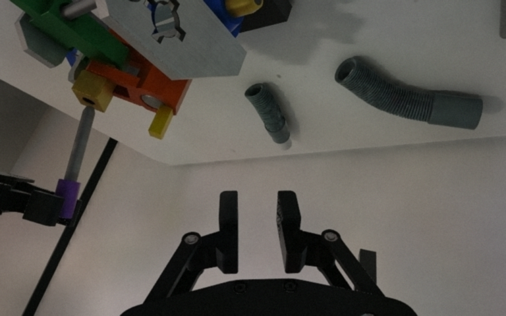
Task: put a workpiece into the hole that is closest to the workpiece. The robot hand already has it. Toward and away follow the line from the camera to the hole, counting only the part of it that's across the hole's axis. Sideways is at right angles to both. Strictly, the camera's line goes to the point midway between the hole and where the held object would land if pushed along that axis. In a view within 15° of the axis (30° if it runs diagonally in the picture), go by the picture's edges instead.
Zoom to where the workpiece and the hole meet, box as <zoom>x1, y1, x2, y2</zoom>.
<zoom>40, 50, 140, 150</zoom>
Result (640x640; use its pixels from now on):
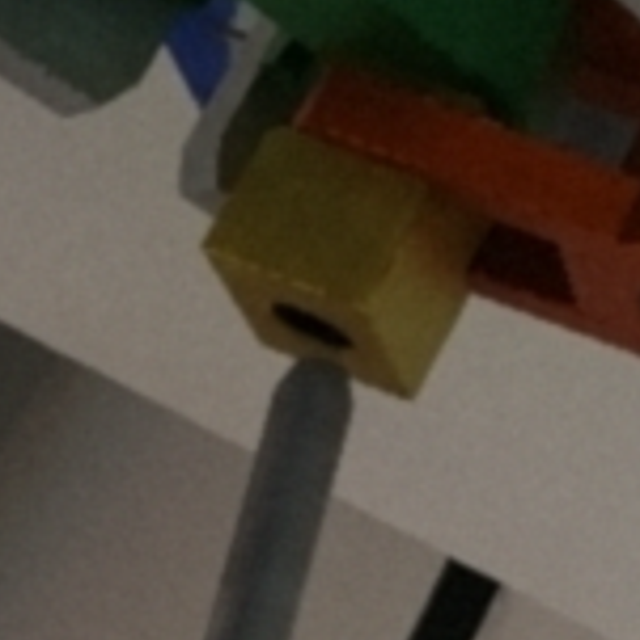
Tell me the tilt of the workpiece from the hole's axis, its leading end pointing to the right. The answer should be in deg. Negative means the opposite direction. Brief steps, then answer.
Leading end at [324, 363]
20 mm back along its center line: [275, 540]
If it were straight, that would be at [237, 524]
The difference has a component of 40.9 px to the right
At about 10.48 px/mm, that's 40.9 / 10.48 = 3.9 mm
Its rear end leans asin(3.9 / 20) = 11° that way, so its leading end points to the left
Answer: -11
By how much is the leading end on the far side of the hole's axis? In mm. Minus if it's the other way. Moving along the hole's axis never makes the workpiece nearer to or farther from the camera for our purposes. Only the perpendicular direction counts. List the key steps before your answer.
Leading end at [324, 363], hole at [310, 328]
Gap along the axis ≈ 3.5 mm
Pushed straight in, it lands at [339, 335]
Its miss has a component of 6.1 px nearer to the camera
Scale that way ≈ 2.85 px/mm
Offset = 6.1 / 2.85 = 2.1 mm
Answer: -2.1
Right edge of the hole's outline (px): [351, 348]
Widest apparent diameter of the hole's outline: 90 px
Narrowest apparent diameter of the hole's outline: 25 px
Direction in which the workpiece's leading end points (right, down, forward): [0.18, -0.97, 0.18]
